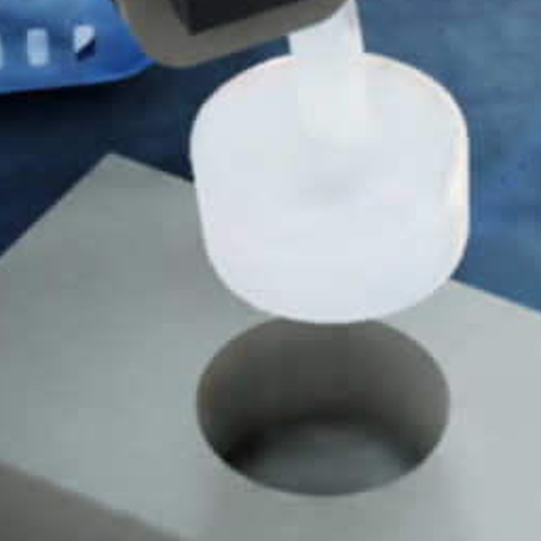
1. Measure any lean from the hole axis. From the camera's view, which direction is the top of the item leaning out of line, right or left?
Left

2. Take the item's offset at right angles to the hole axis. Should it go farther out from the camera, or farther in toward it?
Farther in toward the camera, 3.1 mm.

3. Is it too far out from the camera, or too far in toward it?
Too far out from the camera, 3.1 mm.

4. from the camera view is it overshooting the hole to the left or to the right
to the right

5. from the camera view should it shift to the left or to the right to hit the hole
to the left
